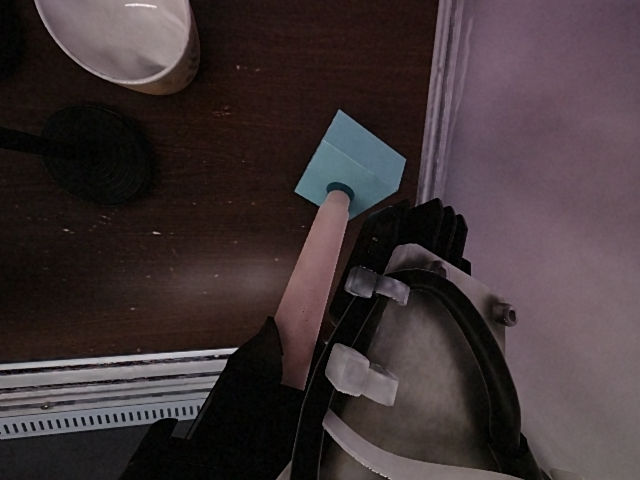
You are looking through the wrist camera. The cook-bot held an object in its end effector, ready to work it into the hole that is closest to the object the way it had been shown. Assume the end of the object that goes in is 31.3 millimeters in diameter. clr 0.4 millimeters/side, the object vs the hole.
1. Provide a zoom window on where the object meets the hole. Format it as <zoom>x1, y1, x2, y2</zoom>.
<zoom>280, 150, 410, 280</zoom>
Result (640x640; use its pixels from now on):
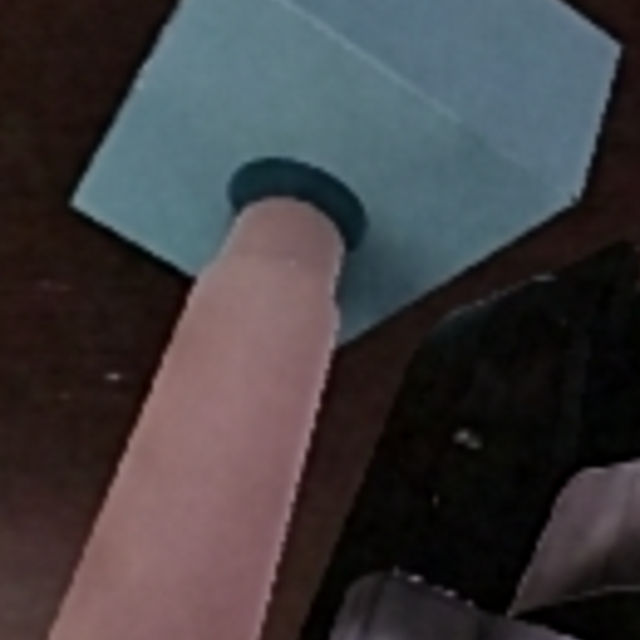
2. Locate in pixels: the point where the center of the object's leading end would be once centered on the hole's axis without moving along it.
(289, 229)
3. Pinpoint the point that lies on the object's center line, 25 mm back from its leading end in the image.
(260, 323)
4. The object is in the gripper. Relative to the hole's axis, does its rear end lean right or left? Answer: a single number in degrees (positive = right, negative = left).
+3
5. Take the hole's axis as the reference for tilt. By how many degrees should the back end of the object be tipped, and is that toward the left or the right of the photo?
3°, toward the left.
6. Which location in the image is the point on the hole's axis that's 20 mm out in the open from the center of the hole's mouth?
(266, 284)
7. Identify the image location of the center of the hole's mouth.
(296, 210)
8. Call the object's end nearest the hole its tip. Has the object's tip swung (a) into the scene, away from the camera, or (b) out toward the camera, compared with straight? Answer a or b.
a
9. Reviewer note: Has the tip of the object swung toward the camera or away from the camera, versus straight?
The tip has swung 10° away from the camera.
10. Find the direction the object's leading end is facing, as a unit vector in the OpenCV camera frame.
[0.28, -0.81, 0.51]
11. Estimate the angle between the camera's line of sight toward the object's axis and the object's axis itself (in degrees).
46°
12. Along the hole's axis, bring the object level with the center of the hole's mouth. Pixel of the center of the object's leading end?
(295, 220)
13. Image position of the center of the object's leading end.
(288, 238)
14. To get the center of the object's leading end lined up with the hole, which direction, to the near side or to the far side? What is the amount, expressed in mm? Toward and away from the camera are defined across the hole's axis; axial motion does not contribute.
Near side, 3 mm
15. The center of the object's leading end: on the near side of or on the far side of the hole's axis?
Far side
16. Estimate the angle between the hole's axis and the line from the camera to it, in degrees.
54°
